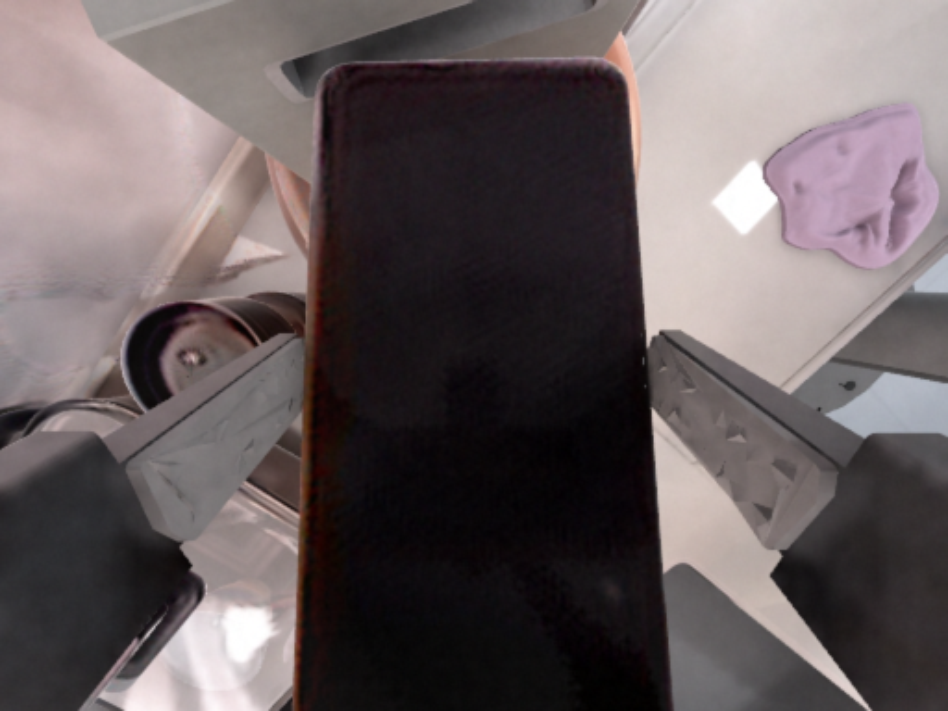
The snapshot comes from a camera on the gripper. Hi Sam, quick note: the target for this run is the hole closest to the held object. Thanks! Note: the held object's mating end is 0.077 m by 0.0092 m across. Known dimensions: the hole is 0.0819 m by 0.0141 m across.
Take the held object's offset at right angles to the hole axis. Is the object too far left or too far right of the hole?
right
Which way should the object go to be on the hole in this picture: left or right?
left
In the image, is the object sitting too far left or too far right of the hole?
Right
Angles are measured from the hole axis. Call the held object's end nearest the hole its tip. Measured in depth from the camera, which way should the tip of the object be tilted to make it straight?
Toward the camera
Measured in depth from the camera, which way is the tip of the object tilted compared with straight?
Away from the camera
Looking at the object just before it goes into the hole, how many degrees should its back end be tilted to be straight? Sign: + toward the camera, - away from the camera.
-21°
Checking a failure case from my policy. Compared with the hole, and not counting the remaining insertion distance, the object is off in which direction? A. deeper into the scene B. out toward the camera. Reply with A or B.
A
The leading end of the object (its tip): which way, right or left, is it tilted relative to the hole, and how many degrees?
Right, 12°
